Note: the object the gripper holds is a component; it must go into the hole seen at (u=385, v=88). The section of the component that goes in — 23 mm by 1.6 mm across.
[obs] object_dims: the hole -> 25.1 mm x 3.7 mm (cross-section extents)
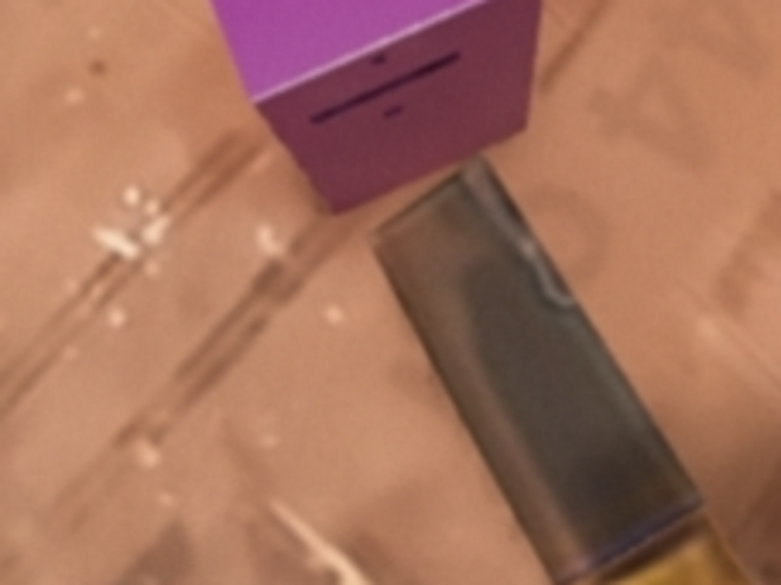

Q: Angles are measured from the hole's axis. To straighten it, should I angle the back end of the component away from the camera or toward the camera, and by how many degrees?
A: Away from the camera, 16 degrees

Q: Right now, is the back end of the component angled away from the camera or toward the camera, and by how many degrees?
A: Toward the camera, 16 degrees

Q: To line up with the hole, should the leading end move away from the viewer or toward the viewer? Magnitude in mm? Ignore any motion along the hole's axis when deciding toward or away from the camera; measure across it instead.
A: toward, 8.3 mm

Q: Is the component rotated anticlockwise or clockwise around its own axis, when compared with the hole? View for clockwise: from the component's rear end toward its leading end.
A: anticlockwise

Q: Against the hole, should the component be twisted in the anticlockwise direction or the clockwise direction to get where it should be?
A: clockwise

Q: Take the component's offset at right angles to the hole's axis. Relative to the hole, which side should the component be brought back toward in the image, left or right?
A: Right

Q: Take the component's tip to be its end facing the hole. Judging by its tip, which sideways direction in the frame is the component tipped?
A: Left

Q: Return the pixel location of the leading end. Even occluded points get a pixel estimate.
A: (424, 196)

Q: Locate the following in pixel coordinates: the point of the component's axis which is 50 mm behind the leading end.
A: (586, 472)

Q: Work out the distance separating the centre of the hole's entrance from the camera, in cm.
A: 14.6 cm

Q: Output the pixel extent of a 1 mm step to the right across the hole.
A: 6.5

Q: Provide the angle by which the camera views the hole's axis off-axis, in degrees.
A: 70 degrees

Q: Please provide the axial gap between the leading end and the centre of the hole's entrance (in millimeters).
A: 16.0 mm

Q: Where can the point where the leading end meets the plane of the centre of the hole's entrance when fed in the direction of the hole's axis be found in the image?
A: (383, 108)
